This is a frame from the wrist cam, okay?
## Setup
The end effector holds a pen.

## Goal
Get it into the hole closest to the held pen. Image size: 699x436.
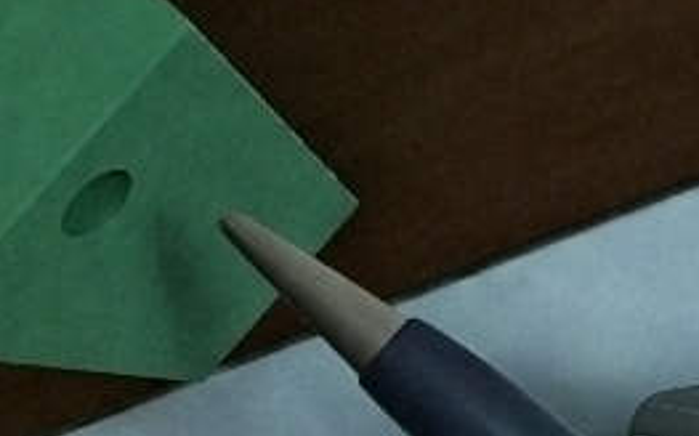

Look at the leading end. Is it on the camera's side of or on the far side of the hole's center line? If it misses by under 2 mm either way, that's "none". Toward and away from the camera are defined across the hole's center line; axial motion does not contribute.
camera's side
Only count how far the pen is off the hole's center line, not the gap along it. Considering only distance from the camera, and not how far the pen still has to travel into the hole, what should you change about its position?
Move it farther from the camera
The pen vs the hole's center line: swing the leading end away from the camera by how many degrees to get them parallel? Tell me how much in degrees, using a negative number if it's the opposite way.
10
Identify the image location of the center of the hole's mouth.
(97, 203)
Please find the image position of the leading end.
(222, 214)
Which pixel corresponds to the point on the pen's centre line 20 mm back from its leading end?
(413, 375)
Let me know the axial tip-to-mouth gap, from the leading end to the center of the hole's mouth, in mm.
8.7 mm
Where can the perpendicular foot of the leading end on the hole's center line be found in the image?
(182, 273)
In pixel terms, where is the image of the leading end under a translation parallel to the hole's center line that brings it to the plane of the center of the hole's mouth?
(136, 143)
